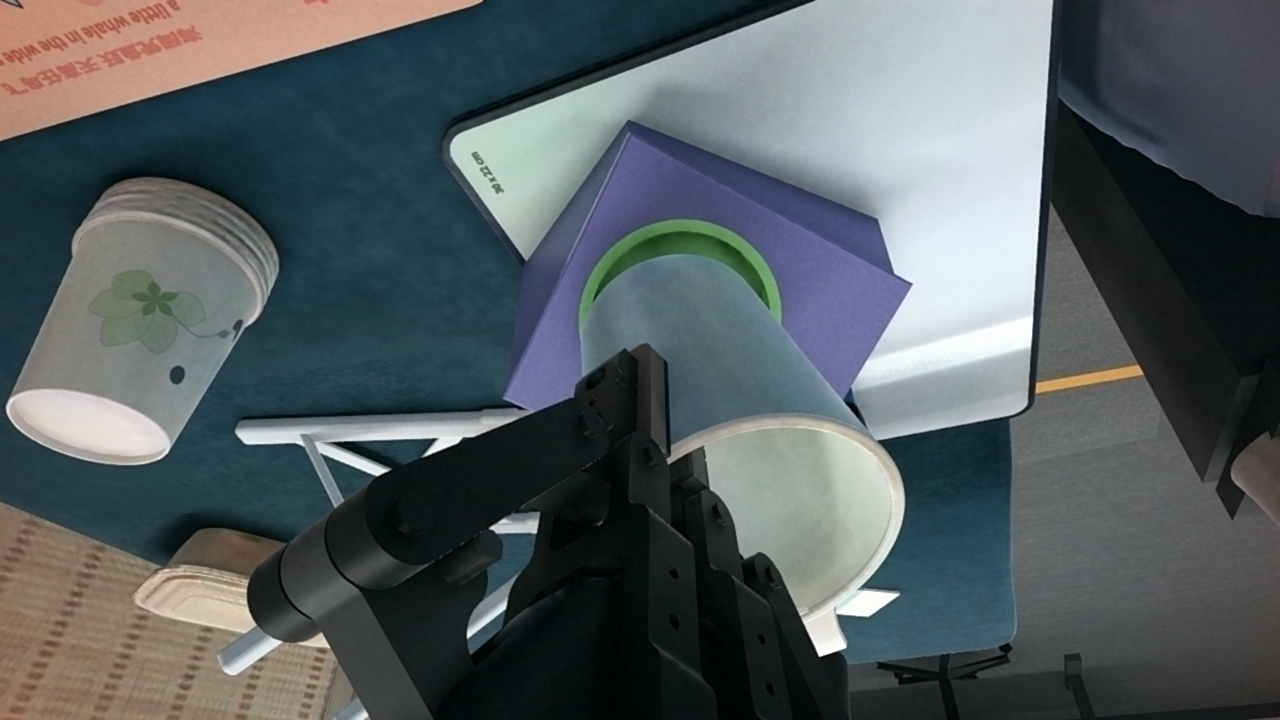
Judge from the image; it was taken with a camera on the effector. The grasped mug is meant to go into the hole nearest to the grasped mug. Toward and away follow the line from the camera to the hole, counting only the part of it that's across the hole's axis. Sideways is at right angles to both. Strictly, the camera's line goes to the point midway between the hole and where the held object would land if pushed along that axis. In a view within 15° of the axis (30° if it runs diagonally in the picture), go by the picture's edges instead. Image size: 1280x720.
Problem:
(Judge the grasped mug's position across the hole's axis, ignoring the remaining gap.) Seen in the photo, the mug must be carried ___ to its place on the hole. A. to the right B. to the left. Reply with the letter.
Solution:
A
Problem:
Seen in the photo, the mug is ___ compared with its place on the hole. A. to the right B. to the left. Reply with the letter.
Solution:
B
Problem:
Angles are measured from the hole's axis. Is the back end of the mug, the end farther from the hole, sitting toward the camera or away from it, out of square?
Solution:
Away from it
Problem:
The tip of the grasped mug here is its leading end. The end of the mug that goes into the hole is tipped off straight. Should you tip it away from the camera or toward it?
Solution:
away
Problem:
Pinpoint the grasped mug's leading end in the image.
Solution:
(671, 335)
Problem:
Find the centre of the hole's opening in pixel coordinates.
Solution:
(681, 322)
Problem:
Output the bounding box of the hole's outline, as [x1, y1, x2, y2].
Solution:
[590, 231, 770, 407]
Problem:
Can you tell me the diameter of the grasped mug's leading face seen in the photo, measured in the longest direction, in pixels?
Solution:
180 px
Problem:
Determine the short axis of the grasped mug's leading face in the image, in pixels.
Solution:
150 px
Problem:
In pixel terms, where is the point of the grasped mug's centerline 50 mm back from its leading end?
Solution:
(704, 420)
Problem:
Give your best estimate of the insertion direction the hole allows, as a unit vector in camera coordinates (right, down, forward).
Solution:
[-0.07, -0.28, 0.96]
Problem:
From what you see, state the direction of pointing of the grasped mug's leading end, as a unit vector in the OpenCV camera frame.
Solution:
[-0.16, -0.54, 0.82]
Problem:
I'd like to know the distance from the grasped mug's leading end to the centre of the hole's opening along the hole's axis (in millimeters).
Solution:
10.2 mm
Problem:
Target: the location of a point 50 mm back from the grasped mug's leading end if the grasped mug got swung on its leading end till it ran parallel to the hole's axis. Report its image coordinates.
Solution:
(690, 378)
